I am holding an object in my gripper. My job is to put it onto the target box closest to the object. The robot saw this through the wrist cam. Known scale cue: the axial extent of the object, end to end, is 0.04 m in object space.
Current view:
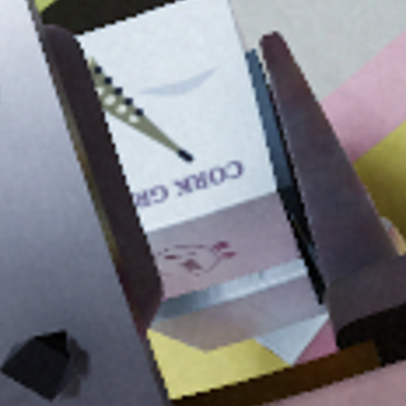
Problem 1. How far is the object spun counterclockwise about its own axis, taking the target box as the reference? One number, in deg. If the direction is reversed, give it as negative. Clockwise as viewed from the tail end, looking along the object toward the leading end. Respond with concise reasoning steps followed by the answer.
Across its leading end, its midline runs from (106, 222) to (290, 164)
Matched to the target box, that would run from (105, 221) to (291, 165)
So it's rolled about 1° counterclockwise
=> 1

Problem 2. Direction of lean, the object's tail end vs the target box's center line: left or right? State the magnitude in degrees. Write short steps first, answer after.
Leading end at (197, 195)
30 mm back along its center line: (155, 138)
If it were straight, that would be at (130, 139)
The difference has a component of 24.0 px right
At about 5.35 px/mm, that's 24.0 / 5.35 = 4.5 mm
Its tail end leans asin(4.5 / 30) = 9° that way, so its leading end points left
=> 9° right

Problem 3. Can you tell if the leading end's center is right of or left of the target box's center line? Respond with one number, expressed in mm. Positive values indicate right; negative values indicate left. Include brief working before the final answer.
Leading end at (197, 195), target box at (208, 200)
Gap along the axis ≈ 5.2 mm
Pushed straight on, it lands at (207, 203)
Its miss has a component of 1.7 px left
Scale that way ≈ 4.61 px/mm
Offset = 1.7 / 4.61 = 0.4 mm
=> -0.4

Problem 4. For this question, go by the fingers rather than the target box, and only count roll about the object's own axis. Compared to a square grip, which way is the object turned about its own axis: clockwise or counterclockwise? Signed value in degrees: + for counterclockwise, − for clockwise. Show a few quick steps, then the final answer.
Across its leading end, its midline runs from (106, 222) to (290, 164)
Square in the fingers, that would run from (106, 222) to (290, 164)
So it's rolled about 0°
=> 0

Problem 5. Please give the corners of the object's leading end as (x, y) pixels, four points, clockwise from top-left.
(91, 140), (264, 82), (318, 253), (122, 311)
